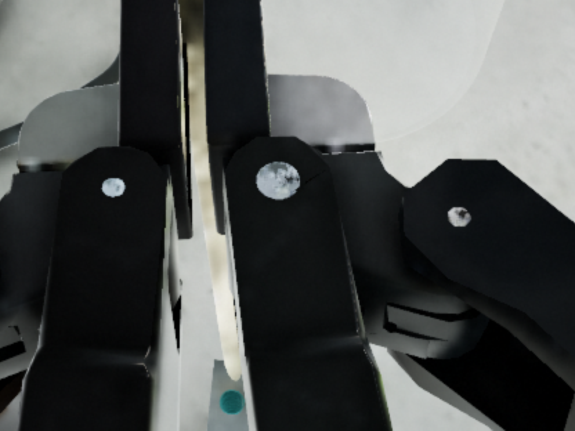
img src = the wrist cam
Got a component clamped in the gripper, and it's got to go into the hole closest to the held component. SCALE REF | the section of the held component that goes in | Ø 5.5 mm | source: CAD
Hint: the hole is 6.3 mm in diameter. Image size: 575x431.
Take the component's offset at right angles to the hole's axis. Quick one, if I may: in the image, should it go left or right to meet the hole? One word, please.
left
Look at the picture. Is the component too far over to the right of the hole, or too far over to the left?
right
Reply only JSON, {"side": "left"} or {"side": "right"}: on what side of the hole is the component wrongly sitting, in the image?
{"side": "right"}
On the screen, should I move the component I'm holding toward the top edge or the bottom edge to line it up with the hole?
bottom
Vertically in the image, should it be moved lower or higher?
Lower
